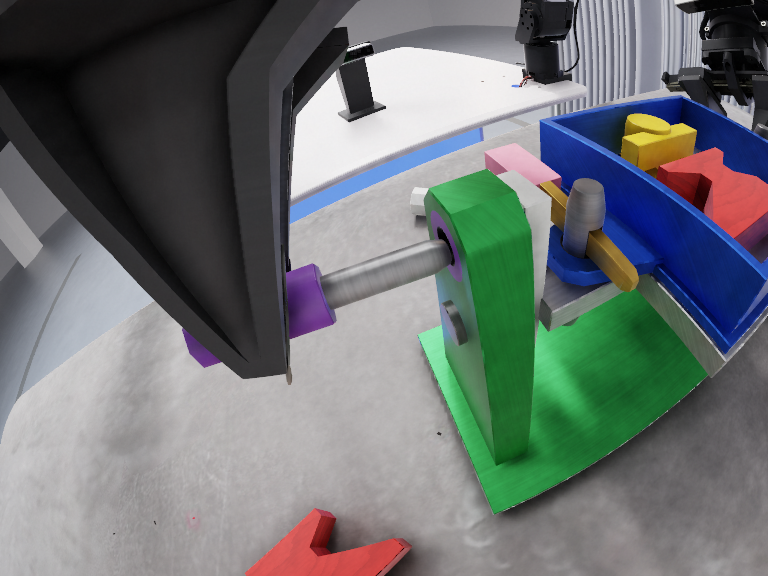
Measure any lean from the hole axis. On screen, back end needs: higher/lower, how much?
Lower, 4°
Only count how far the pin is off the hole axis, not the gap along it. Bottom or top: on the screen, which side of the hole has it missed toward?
bottom
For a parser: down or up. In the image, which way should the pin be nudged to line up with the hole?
up
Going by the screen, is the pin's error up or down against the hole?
The error is down on the screen.
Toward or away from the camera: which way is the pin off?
Toward the camera
